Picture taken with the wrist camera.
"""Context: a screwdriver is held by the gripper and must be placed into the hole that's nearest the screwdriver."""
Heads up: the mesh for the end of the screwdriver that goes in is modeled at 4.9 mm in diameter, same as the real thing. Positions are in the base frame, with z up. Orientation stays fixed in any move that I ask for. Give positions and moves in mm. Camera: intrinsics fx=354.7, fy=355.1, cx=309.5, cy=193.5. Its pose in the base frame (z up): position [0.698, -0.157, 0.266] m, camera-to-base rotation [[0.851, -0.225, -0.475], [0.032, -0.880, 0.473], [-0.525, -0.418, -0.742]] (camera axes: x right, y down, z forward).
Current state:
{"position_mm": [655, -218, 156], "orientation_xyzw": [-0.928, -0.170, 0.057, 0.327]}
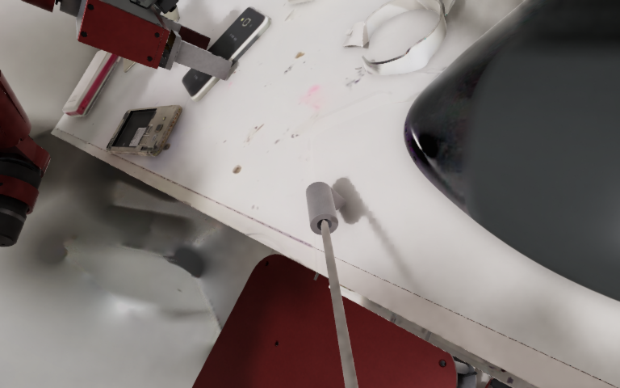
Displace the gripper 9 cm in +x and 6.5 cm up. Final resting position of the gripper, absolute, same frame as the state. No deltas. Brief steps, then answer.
Now at [655, -218, 156]
Move by [90, 0, 65]
x: 655 + 90 = 745
y: -218 + 0 = -218
z: 156 + 65 = 221
Final answer: [745, -218, 221]
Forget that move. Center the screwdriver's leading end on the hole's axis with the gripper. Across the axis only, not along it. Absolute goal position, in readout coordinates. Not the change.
[652, -222, 148]
